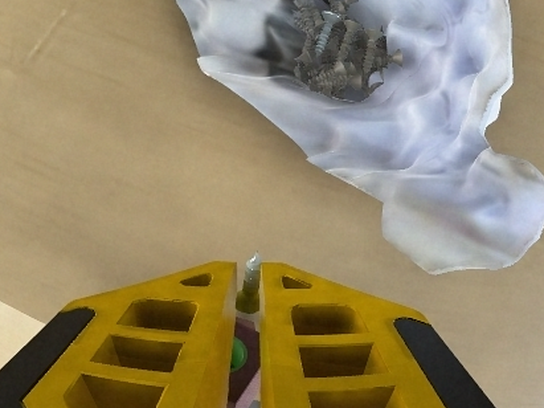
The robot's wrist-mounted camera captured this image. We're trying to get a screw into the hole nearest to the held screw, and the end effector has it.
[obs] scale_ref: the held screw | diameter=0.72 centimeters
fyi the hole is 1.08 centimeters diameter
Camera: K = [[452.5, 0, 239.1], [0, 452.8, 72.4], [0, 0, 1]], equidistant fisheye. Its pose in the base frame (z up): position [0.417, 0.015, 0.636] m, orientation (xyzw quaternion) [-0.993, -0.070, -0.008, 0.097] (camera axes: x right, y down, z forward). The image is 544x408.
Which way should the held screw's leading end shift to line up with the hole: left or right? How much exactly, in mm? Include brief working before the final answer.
Leading end at [247, 304], hole at [220, 352]
Gap along the axis ≈ 16.0 mm
Pushed straight in, it lands at [238, 346]
Its miss has a component of 16.1 px right
Scale that way ≈ 4.16 px/mm
Offset = 16.1 / 4.16 = 3.9 mm
Answer: 3.9 mm left
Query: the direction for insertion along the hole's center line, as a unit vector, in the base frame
[0.01, -0.88, -0.48]
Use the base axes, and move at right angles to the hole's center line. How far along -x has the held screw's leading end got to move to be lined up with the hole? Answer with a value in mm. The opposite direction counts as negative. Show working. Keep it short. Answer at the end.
Move right ≈ -3.9 mm, along [1.00, -0.04, 0.09]
Move farther from the camera ≈ -3.0 mm, along [0.09, 0.48, -0.87]
x: -3.9 × 1.0 + -3.0 × 0.09 = -4.2 mm
Answer: 4.2
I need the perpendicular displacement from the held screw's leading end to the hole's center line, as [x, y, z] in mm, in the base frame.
[-4.1, -1.3, 2.3]
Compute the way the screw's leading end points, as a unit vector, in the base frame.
[0.03, -0.87, -0.49]
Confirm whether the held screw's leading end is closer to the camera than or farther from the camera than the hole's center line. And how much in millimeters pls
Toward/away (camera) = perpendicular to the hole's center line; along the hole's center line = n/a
3.0 mm farther
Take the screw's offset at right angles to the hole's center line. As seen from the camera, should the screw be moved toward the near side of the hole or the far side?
near
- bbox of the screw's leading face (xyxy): [231, 292, 263, 315]
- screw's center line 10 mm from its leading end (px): [253, 273]
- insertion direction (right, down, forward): [-0.13, 0.94, 0.30]
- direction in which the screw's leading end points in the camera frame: [-0.11, 0.94, 0.32]
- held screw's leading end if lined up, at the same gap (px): [228, 310]
